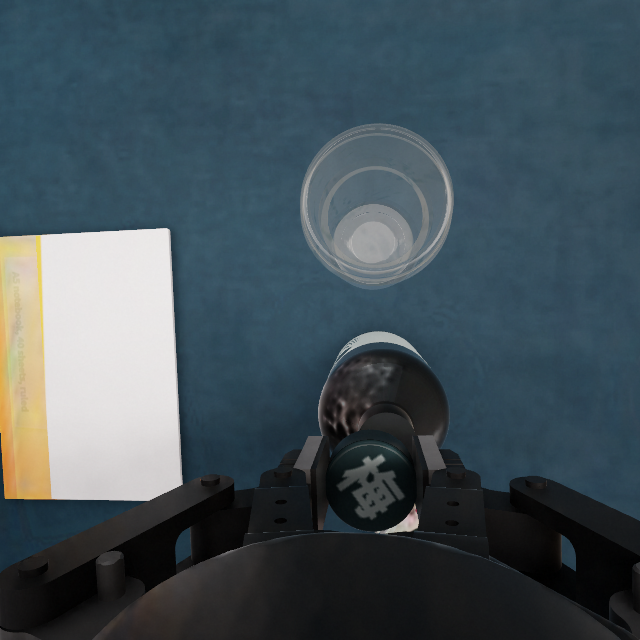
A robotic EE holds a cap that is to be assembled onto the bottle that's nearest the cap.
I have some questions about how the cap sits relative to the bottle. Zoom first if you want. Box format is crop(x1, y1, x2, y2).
crop(300, 410, 470, 580)
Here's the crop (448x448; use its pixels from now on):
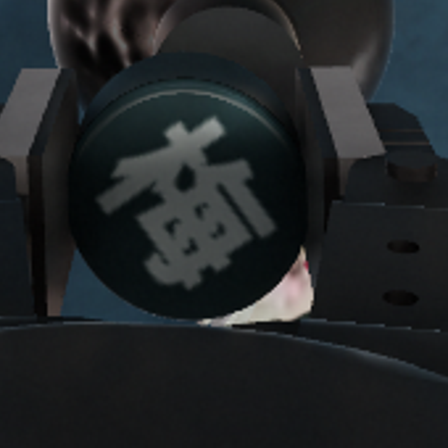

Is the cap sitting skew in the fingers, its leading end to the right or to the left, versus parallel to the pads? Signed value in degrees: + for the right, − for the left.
0

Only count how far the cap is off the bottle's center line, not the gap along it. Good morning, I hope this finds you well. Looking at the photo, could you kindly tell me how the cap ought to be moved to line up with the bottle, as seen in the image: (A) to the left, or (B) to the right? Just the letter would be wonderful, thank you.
B

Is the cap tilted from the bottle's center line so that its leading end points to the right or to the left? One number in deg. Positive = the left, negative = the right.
-1

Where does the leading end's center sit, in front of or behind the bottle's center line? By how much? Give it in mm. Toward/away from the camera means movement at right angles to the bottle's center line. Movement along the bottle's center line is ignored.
1.2 mm behind

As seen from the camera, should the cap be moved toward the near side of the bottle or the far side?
near

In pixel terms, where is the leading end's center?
(187, 163)

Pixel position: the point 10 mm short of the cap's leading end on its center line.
(186, 188)

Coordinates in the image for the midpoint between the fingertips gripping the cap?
(186, 159)

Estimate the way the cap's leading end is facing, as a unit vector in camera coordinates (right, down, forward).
[0.10, -0.03, 0.99]

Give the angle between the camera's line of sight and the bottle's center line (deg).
16

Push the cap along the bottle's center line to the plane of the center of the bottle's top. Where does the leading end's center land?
(186, 93)
